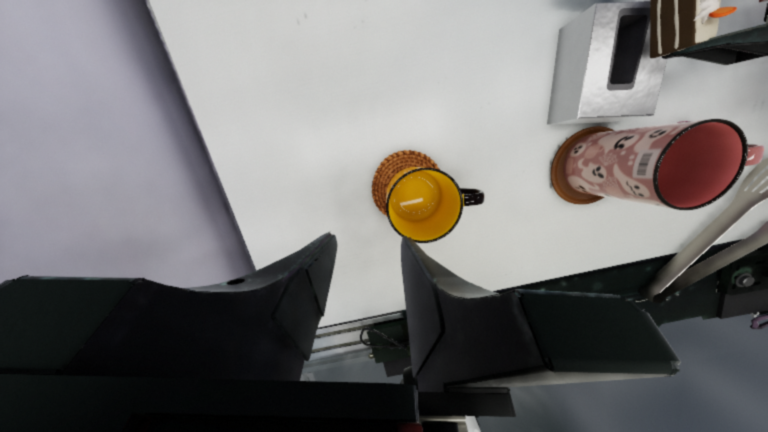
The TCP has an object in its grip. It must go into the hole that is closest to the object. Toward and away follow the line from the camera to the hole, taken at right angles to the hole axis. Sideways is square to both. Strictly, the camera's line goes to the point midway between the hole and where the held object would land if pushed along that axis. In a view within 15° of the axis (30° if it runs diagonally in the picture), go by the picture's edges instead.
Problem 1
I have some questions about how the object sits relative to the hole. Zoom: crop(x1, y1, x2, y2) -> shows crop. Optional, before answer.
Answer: crop(580, 0, 740, 160)
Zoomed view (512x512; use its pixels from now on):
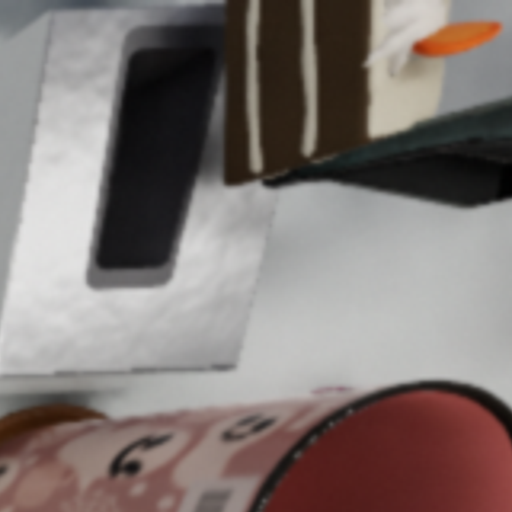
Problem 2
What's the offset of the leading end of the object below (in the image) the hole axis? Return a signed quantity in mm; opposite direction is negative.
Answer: -13.2
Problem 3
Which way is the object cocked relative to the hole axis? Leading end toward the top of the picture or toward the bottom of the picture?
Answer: Up
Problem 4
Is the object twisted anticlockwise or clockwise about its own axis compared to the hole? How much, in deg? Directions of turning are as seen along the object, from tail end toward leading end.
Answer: 14° anticlockwise
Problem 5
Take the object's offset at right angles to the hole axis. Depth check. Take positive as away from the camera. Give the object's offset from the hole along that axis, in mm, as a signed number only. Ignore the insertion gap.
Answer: +8.6
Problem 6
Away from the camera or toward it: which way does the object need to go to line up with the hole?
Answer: toward
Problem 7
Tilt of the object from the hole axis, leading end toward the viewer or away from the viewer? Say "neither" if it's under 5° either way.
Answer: neither
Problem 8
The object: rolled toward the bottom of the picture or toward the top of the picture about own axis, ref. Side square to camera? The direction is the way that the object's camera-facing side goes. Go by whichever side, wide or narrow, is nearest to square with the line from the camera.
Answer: Up
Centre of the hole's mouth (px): [152, 161]
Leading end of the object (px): [254, 70]
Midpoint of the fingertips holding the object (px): [323, 34]
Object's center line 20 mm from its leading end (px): [340, 31]
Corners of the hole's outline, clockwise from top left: [130, 49], [219, 45], [172, 267], [89, 270]
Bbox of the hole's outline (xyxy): [89, 45, 219, 270]
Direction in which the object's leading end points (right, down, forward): [-0.09, -0.25, 0.96]
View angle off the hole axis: 46°
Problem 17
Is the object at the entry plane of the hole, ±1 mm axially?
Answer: No
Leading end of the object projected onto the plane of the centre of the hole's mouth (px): [171, 111]
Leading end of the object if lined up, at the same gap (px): [232, 127]
